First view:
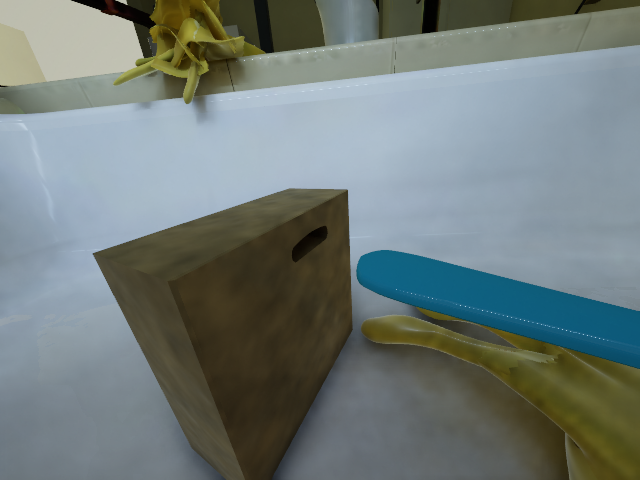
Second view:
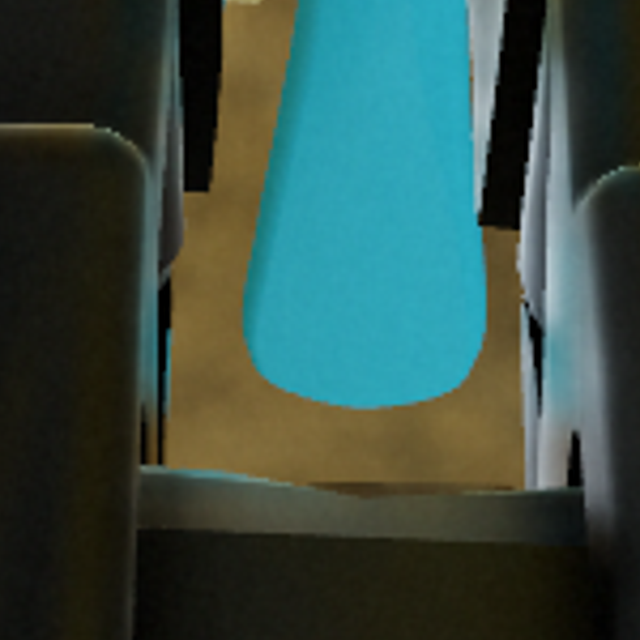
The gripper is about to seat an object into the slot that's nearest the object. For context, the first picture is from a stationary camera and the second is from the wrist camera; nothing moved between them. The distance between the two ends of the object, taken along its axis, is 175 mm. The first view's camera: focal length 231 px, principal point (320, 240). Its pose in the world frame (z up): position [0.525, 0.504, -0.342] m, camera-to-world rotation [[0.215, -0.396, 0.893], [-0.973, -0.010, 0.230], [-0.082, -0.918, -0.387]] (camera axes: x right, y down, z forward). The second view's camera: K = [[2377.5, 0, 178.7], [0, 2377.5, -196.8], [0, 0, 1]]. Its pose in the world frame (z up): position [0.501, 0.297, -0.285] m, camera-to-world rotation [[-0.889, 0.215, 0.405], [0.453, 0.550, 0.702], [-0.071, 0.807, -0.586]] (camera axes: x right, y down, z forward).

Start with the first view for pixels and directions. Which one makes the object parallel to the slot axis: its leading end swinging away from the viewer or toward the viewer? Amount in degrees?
7 degrees toward

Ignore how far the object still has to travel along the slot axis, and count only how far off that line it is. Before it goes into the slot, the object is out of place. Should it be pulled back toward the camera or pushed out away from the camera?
Pulled back

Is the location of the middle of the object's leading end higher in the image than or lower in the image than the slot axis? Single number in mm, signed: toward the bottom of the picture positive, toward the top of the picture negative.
+4.5

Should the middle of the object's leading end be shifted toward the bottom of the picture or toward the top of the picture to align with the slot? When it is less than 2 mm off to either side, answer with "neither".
up

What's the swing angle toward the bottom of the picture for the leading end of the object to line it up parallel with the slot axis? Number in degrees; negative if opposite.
+4
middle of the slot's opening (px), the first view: (311, 240)
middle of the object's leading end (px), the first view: (361, 261)
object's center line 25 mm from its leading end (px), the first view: (440, 282)
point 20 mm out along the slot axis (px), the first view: (365, 248)
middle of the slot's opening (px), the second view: (408, 514)
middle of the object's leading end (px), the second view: (357, 387)
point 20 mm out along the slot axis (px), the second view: (386, 442)
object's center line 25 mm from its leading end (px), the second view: (363, 283)
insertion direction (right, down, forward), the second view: [0.18, 0.59, 0.79]
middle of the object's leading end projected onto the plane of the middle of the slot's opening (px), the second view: (377, 450)
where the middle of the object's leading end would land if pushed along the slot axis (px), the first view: (318, 254)
